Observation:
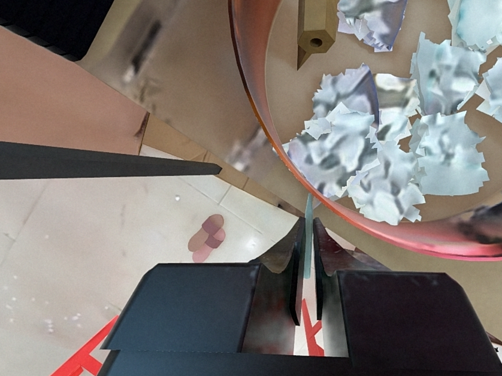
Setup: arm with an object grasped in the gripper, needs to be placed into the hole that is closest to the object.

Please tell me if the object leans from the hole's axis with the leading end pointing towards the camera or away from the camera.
Towards
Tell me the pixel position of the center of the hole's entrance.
x=315, y=42
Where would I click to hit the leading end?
x=309, y=193
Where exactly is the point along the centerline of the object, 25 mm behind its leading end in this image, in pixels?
x=308, y=222
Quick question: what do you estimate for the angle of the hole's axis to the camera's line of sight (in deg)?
56
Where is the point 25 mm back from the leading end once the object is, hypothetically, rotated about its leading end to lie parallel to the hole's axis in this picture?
x=308, y=226
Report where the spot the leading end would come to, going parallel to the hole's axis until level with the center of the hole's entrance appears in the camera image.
x=316, y=40
